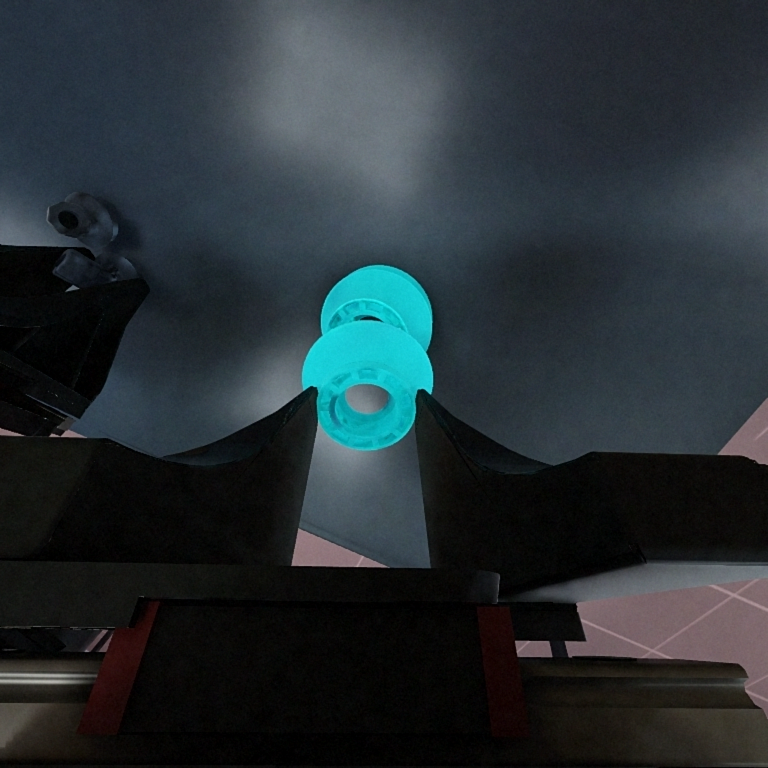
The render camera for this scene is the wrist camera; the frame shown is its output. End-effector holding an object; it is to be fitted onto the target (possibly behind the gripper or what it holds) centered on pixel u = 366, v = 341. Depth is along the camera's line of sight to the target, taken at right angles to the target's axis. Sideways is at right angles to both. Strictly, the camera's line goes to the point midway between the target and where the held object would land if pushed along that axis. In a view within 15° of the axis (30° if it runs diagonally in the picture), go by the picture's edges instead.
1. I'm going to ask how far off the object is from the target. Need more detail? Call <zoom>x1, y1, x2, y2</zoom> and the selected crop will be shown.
<zoom>240, 250, 470, 480</zoom>
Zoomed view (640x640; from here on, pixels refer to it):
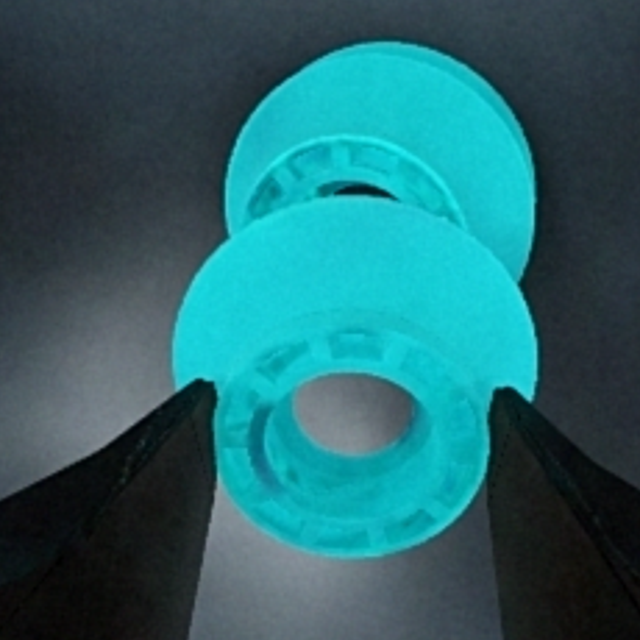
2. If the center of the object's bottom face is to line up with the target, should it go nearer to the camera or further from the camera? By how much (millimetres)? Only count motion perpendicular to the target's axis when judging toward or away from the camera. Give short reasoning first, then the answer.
Leading end at (355, 368), target at (351, 254)
Gap along the axis ≈ 11.9 mm
Pushed straight on, it lands at (368, 342)
Its miss has a component of 68.5 px further from the camera
Scale that way ≈ 5.06 px/mm
Offset = 68.5 / 5.06 = 13.5 mm
So: Nearer, 13.5 mm
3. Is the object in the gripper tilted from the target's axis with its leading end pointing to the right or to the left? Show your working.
Leading end at (355, 368)
20 mm back along its center line: (351, 429)
If it were straight, that would be at (330, 420)
The difference has a component of 23.1 px to the right
At about 6.4 px/mm, that's 23.1 / 6.4 = 3.6 mm
Its rear end leans asin(3.6 / 20) = 10° that way, so its leading end points to the left
So: Left
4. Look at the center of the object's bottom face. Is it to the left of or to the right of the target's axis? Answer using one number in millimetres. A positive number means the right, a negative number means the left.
10.6
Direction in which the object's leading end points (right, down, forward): [-0.01, -0.48, 0.88]
